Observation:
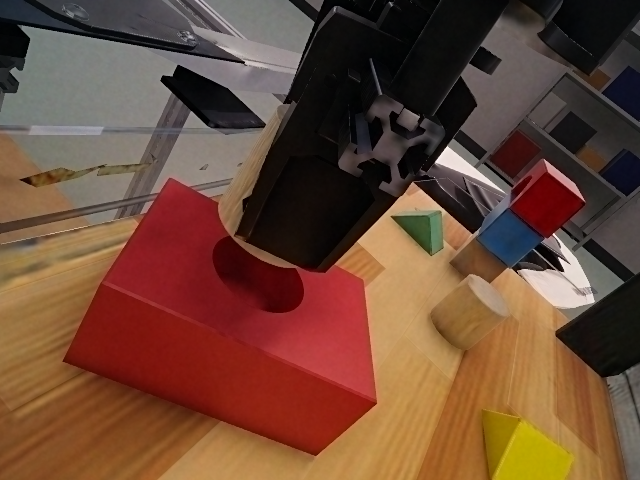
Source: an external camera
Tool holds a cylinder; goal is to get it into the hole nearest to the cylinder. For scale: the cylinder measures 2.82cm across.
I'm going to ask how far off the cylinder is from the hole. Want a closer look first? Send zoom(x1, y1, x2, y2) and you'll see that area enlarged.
zoom(70, 140, 380, 450)
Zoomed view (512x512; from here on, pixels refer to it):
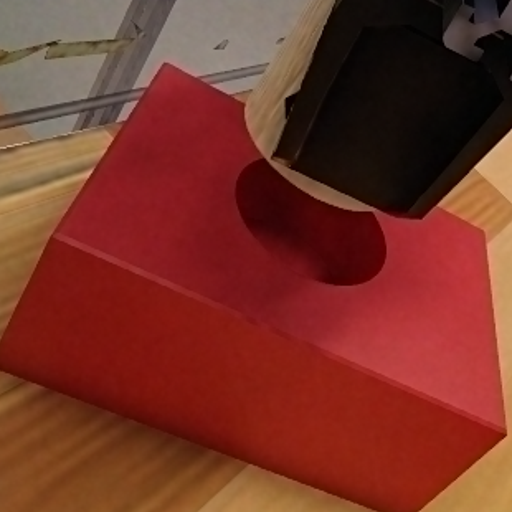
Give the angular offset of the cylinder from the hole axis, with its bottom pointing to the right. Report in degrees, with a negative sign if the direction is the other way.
-0.5
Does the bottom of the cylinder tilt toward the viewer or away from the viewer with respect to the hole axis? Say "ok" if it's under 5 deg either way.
ok
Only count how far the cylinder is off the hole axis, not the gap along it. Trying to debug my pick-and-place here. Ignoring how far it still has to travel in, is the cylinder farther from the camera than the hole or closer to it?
Closer
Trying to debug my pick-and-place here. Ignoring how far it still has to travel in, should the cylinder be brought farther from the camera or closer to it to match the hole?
Farther
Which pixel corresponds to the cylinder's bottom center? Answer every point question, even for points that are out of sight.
(324, 147)
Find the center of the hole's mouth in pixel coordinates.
(314, 217)
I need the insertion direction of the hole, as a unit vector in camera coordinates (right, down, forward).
[-0.54, 0.69, 0.47]
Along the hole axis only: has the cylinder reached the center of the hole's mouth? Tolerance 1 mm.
no
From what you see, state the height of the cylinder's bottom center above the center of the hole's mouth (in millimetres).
18.0 mm
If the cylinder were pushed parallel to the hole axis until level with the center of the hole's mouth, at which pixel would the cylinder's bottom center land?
(272, 221)
